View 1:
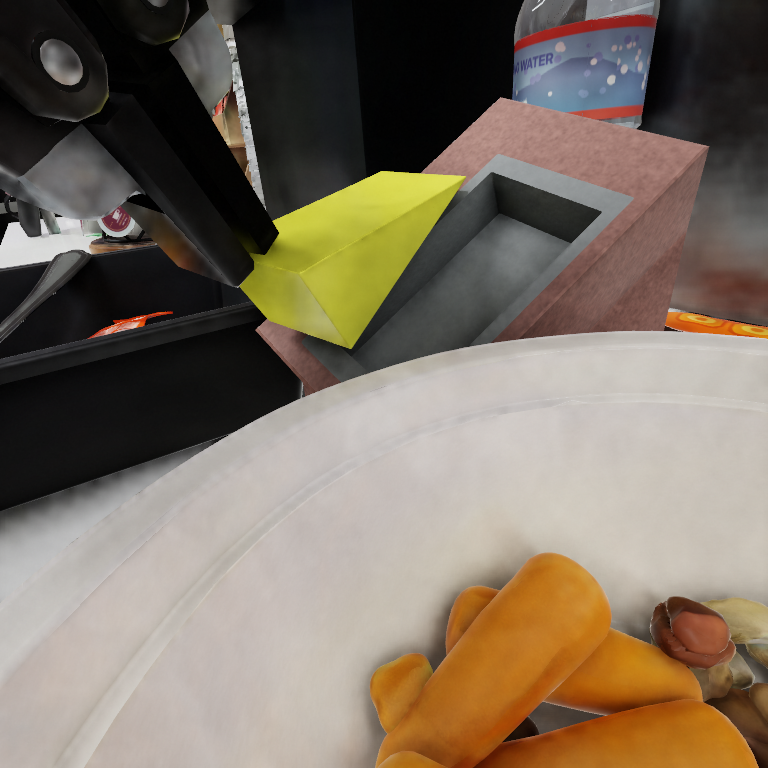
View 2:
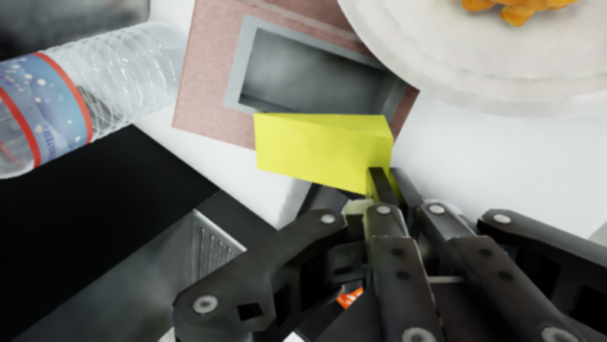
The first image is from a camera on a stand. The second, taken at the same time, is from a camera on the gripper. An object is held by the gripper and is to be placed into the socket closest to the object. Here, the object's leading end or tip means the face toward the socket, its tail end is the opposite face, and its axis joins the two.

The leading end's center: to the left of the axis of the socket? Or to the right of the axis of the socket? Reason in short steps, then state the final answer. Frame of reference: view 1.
Leading end at (368, 248), socket at (453, 276)
Gap along the axis ≈ 5.9 mm
Pushed straight in, it lands at (376, 263)
Its miss has a component of 64.2 px left
Scale that way ≈ 3.72 px/mm
Offset = 64.2 / 3.72 = 17.3 mm
=> left

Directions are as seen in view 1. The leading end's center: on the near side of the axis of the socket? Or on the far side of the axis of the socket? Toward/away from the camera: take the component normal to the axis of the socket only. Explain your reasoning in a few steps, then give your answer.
View 1: leading end at (368, 248), socket at (453, 276)
View 2: leading end at (318, 142), socket at (316, 89)
Let g be the gap along the axis, d the offset away from view 1's camera, and s the offset to the right in view 1
s ≈ -17.3 mm
In view 1 it looks 15.5 mm out along the axis: 0.68 g + 0.73 d + 0.08 s = 15.5
In view 2 it looks -5.0 mm across the axis (right is positive): -0.83 d - 0.56 s = -5.0
Solving: g = 5.8 mm, d = 17.7 mm
=> far side

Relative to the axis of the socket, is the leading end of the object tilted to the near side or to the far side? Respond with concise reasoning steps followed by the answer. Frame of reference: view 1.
Leading end at (368, 248)
20 mm back along its center line: (338, 187)
If it were straight, that would be at (336, 190)
The difference has a component of 1.7 px to the far side
At about 2.42 px/mm, that's 1.7 / 2.42 = 0.7 mm
Its tail end leans asin(0.7 / 20) = 2° that way, so its leading end points to the near side
=> near side

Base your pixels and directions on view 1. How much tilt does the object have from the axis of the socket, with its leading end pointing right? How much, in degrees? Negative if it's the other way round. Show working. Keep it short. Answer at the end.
Leading end at (368, 248)
20 mm back along its center line: (338, 187)
If it were straight, that would be at (336, 190)
The difference has a component of 3.6 px right
At about 4.19 px/mm, that's 3.6 / 4.19 = 0.9 mm
Its tail end leans asin(0.9 / 20) = 3° that way, so its leading end points left
=> -3

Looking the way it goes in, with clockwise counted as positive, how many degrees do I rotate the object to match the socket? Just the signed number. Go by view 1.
+18

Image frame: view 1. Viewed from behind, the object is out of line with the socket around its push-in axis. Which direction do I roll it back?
Clockwise
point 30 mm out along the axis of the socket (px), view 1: (419, 180)
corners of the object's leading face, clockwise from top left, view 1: (382, 171), (467, 178), (351, 350), (269, 321)
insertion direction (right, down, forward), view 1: [0.36, 0.45, 0.82]
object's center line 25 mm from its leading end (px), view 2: (318, 167)
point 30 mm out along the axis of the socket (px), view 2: (321, 112)
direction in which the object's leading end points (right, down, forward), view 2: [0.02, -0.48, 0.87]
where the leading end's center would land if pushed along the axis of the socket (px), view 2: (317, 137)

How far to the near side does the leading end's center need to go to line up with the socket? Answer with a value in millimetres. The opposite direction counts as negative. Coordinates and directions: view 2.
24.4

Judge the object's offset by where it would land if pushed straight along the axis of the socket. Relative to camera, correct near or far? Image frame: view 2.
Near
